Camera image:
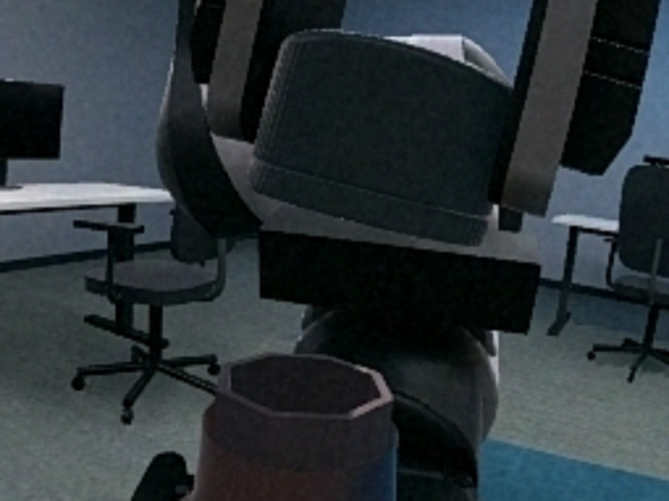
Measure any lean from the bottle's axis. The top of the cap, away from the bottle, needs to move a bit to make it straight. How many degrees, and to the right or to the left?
9° to the left
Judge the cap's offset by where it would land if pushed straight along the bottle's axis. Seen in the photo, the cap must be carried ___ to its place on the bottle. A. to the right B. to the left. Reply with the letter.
B
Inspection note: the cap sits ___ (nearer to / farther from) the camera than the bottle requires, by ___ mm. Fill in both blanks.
Nearer to, 2 mm
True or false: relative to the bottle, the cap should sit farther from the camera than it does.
True
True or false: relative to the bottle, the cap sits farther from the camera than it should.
False
